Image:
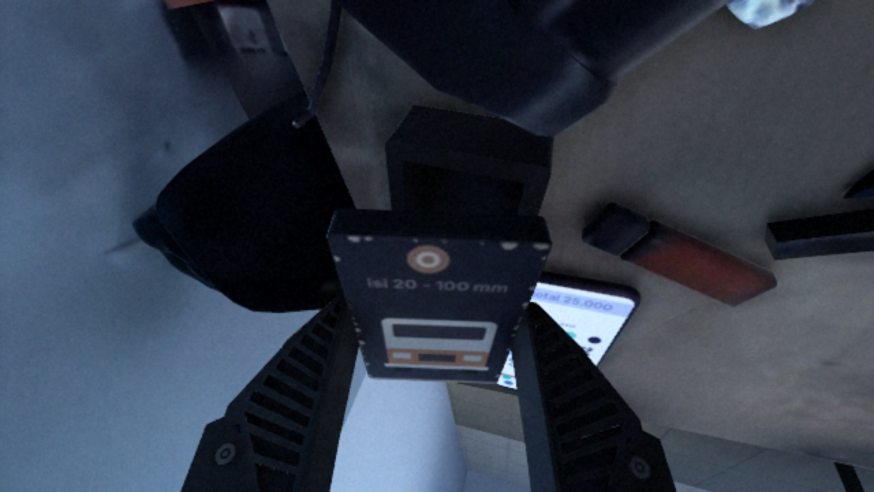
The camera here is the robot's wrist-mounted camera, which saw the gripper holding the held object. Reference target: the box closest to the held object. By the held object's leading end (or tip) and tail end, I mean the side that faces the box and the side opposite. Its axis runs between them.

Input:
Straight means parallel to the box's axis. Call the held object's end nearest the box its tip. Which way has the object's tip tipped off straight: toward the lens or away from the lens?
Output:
Away from the lens, by 3°.

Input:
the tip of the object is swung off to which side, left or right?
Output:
left

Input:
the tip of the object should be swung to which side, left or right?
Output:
right

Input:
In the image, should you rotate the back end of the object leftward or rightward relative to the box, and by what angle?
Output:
Leftward, 14°

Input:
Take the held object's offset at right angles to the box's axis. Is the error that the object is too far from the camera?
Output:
No

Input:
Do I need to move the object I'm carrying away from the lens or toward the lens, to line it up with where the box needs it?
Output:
I need to move it away from the lens.

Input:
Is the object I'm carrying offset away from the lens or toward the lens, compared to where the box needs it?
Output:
It's offset toward the lens.
